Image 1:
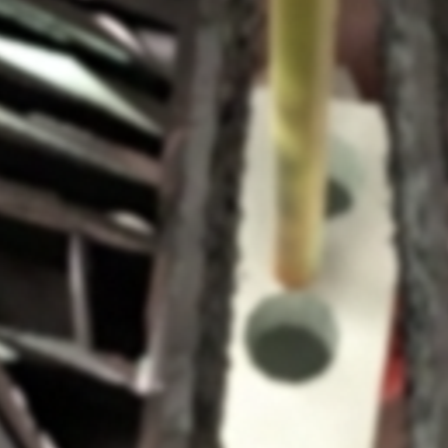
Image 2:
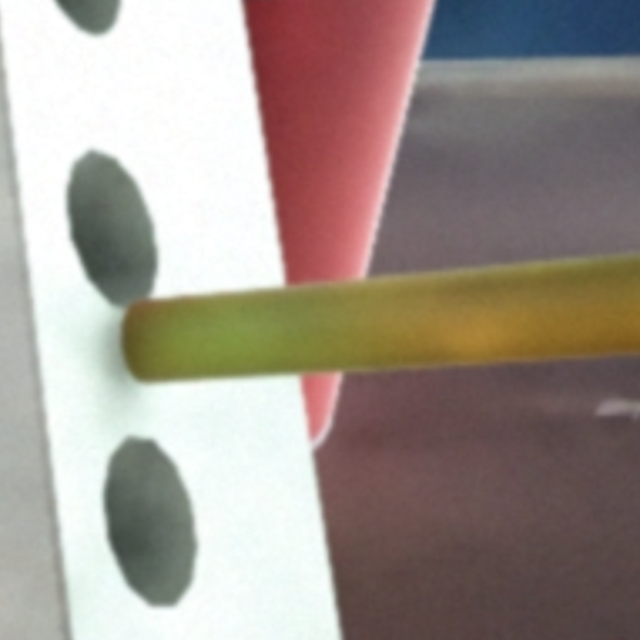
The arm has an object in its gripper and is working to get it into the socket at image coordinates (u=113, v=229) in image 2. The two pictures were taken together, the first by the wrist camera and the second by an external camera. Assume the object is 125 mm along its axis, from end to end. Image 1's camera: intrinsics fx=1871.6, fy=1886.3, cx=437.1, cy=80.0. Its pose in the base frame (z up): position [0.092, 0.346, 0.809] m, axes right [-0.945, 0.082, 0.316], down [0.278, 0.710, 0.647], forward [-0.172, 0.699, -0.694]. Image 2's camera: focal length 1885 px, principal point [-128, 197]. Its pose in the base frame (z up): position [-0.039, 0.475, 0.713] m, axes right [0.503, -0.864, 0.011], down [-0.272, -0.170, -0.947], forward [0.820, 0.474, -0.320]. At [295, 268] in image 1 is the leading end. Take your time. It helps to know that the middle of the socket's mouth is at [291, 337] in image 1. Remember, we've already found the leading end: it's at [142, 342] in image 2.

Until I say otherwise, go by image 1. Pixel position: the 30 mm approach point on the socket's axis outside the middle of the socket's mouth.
[298, 266]
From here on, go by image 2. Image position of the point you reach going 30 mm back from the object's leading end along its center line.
[580, 307]
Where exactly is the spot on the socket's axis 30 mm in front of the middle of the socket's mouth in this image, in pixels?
[526, 114]
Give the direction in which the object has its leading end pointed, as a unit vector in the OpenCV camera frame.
[-0.79, 0.12, 0.60]
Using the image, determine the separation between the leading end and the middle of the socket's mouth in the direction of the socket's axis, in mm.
0.6 mm
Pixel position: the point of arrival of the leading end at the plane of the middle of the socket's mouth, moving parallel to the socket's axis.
[134, 344]
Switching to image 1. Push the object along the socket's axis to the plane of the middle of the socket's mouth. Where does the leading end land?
[295, 270]
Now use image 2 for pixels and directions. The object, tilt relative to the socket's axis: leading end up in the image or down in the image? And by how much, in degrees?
up, 8 deg
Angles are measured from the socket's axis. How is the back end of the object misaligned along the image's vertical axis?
Tilted down
